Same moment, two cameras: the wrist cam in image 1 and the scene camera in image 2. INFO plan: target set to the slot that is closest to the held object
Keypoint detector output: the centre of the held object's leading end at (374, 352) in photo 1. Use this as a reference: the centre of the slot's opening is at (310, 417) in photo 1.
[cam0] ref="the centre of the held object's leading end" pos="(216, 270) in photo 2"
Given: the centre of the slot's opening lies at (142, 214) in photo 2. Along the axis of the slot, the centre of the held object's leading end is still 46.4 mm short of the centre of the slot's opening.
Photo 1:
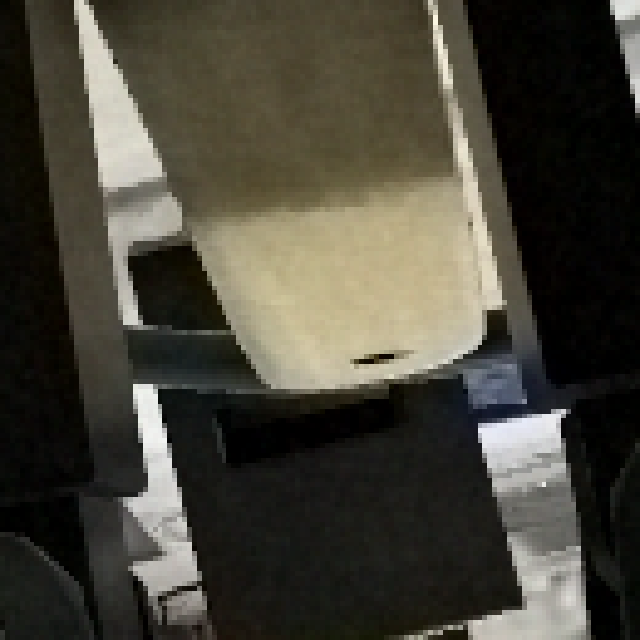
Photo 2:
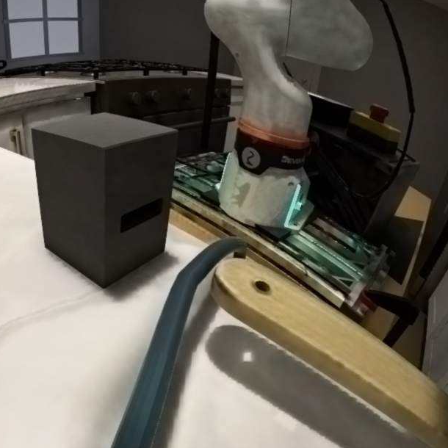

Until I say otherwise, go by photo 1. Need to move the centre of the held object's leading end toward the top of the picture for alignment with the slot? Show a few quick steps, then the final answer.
Leading end at (374, 352), slot at (310, 417)
Gap along the axis ≈ 46.4 mm
Pushed straight in, it lands at (367, 398)
Its miss has a component of 18.1 px toward the top of the picture
Scale that way ≈ 6.28 px/mm
Offset = 18.1 / 6.28 = 2.9 mm
Answer: no
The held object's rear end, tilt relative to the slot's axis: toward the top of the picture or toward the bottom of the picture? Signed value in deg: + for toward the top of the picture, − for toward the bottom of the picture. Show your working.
Leading end at (374, 352)
50 mm back along its center line: (350, 274)
If it were straight, that would be at (384, 281)
The difference has a component of 7.2 px toward the top of the picture
At about 8.87 px/mm, that's 7.2 / 8.87 = 0.8 mm
Its rear end leans asin(0.8 / 50) = 1° that way, so its leading end points toward the bottom of the picture
Answer: 1
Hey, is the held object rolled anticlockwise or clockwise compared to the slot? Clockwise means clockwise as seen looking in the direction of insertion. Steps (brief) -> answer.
Across its leading end, its midline runs from (322, 362) to (426, 342)
Matched to the slot, that would run from (322, 365) to (425, 339)
So it's rolled about 3° clockwise
Answer: clockwise
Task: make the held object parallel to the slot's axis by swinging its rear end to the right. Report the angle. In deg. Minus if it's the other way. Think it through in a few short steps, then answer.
Leading end at (374, 352)
50 mm back along its center line: (350, 274)
If it were straight, that would be at (384, 281)
The difference has a component of 34.7 px to the left
At about 9.18 px/mm, that's 34.7 / 9.18 = 3.8 mm
Its rear end leans asin(3.8 / 50) = 4° that way, so its leading end points to the right
Answer: 4
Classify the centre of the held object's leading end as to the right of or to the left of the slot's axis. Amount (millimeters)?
right, 8.9 mm
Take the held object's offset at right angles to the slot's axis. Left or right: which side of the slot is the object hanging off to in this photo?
right
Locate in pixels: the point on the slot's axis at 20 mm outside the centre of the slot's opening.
(309, 400)
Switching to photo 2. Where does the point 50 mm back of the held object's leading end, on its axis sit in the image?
(329, 339)
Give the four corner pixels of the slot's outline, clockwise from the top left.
(120, 216), (163, 196), (161, 213), (120, 234)
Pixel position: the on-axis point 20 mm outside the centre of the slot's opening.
(177, 231)
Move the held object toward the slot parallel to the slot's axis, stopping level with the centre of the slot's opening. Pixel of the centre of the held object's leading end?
(129, 222)
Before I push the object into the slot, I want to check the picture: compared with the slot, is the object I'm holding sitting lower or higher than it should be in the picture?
lower
